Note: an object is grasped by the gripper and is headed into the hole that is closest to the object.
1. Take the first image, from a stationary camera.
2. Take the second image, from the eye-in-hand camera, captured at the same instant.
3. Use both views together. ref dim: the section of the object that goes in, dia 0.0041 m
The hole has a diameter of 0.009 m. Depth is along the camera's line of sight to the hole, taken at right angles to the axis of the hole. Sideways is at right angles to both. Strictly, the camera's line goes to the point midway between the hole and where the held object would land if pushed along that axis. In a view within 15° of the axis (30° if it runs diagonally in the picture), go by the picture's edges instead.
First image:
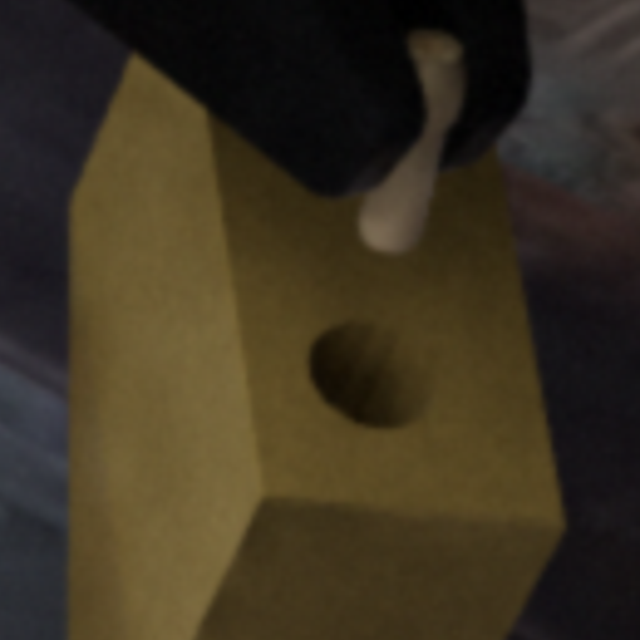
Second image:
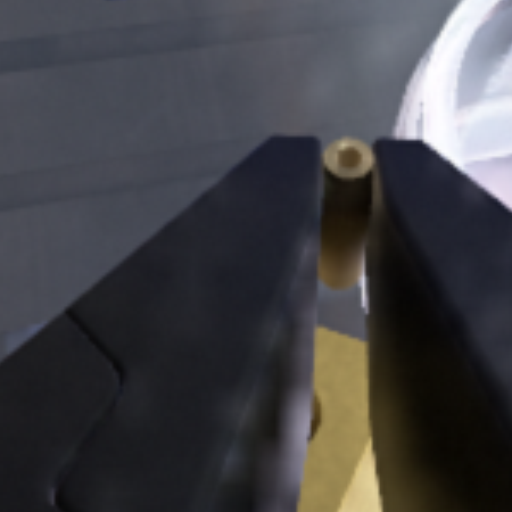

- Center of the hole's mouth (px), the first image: (372, 375)
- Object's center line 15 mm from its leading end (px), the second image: (348, 162)
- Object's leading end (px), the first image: (388, 236)
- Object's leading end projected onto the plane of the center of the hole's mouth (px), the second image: (328, 411)
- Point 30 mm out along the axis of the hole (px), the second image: (284, 150)
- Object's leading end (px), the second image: (339, 270)
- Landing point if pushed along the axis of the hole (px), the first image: (311, 395)
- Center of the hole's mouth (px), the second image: (272, 412)

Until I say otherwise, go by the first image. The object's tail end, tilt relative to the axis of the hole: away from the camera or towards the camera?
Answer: Away
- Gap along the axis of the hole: 17.2 mm

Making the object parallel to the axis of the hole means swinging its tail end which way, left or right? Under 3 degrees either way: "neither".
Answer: Right

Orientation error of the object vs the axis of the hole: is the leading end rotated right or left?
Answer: Right

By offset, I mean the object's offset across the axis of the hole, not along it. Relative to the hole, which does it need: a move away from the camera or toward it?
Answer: away

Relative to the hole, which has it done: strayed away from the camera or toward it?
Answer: toward
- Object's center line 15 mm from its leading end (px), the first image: (431, 52)
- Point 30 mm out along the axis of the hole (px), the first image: (510, 92)

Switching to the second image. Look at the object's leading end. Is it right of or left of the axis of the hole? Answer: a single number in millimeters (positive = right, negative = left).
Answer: +5.1

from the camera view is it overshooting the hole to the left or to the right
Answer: to the right

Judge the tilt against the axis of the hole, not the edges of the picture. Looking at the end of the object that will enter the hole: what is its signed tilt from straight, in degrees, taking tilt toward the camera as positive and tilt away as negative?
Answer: -14°

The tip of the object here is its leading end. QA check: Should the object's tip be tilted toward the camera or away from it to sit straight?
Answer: The tip should be tilted 14° toward the camera.
